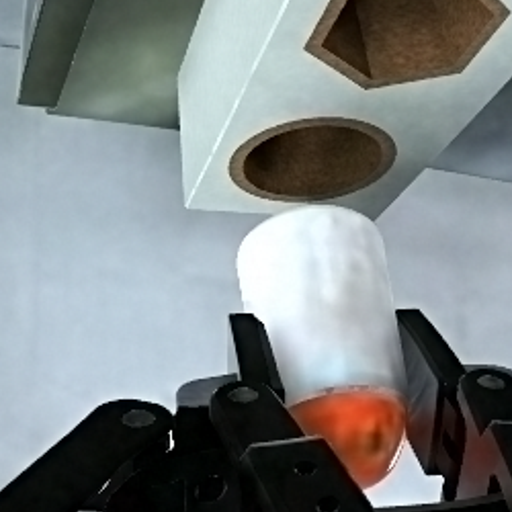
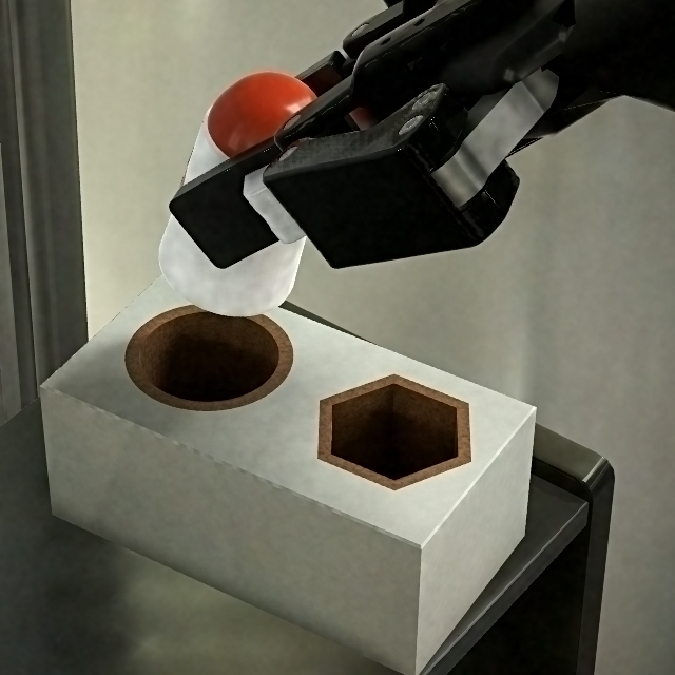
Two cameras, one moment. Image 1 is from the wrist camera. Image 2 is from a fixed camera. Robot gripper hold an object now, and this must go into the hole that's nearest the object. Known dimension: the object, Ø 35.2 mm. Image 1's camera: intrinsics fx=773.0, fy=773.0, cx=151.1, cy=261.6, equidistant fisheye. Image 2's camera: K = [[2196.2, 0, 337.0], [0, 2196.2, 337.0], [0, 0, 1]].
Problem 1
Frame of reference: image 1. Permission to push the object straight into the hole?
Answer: No. Tilt the object's rear end 3° left and 15° away from the camera, pivoting on its leading end. Shift the object 3.6 mm right and 4.0 mm away from the camera. Then guide it straight in.
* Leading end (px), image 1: [309, 249]
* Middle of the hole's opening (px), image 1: [312, 163]
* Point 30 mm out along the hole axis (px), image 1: [327, 272]
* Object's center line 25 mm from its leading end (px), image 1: [324, 338]
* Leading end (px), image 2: [224, 271]
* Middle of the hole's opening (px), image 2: [209, 355]
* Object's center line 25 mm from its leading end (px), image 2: [247, 199]
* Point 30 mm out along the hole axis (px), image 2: [206, 263]
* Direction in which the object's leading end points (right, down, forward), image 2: [-0.26, 0.69, 0.67]
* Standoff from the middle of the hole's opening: 25.1 mm
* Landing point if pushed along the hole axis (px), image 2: [226, 347]
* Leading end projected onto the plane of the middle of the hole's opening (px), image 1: [297, 157]
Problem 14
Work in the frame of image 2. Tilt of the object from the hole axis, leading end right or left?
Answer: Left
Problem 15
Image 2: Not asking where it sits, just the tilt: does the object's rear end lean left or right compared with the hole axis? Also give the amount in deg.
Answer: Right, 14°
